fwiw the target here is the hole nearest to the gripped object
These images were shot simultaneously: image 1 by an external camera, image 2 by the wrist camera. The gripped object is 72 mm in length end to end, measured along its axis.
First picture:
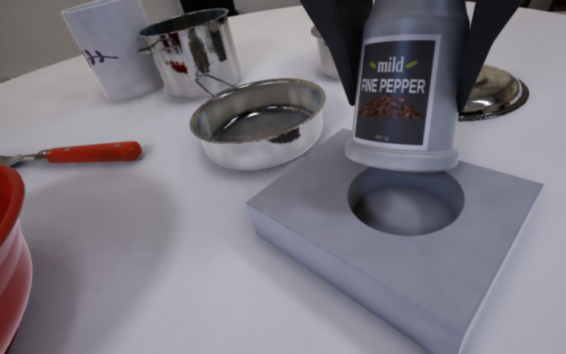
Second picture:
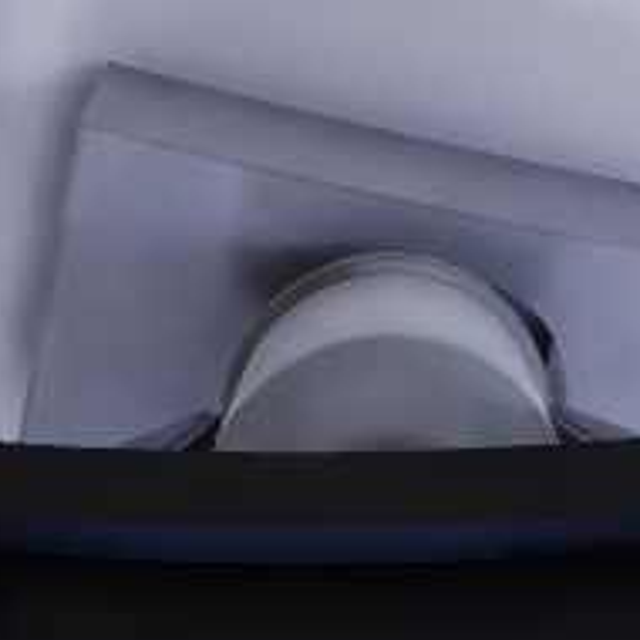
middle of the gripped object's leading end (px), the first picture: (398, 158)
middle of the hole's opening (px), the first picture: (402, 193)
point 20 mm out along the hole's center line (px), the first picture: (405, 155)
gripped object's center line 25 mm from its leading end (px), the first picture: (406, 99)
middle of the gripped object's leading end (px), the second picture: (385, 414)
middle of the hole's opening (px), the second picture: (412, 405)
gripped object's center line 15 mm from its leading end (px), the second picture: (387, 438)
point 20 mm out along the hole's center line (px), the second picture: (417, 488)
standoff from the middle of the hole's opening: 12.4 mm
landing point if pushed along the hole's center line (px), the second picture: (383, 365)
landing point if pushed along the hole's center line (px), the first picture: (397, 180)
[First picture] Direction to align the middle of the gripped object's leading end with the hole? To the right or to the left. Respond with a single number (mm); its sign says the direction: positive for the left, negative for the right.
-2.7
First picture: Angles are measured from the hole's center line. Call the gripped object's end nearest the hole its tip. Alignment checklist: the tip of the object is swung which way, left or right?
left
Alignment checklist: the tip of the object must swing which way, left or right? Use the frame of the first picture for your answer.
right
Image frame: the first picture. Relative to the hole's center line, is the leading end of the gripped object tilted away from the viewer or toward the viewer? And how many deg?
24 deg toward
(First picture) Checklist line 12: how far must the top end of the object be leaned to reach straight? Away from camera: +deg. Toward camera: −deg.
-24°
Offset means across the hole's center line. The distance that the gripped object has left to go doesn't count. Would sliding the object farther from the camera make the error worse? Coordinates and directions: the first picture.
Yes
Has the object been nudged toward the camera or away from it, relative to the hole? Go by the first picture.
Away from it
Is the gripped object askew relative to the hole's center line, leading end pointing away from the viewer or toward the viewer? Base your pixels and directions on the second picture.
away
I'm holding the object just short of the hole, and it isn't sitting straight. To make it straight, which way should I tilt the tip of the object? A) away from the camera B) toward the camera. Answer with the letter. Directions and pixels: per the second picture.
B
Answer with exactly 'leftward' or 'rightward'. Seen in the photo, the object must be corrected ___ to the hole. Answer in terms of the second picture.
rightward
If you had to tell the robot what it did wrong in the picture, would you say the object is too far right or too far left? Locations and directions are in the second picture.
I'd say it's too far left.
